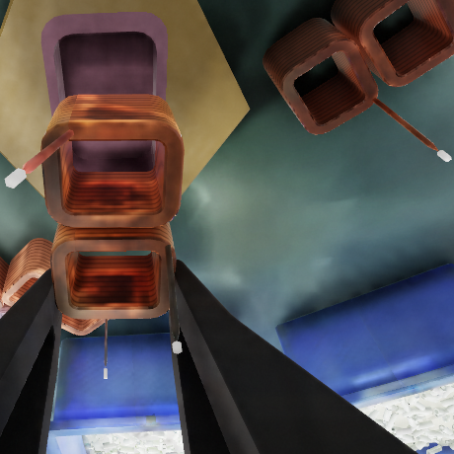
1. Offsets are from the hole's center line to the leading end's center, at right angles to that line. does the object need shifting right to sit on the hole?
no
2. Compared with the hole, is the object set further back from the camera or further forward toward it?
Further back
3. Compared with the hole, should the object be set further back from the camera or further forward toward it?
Further forward
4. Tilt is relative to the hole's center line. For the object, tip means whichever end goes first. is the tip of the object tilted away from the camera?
yes
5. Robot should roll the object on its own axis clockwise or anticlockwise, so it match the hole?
anticlockwise
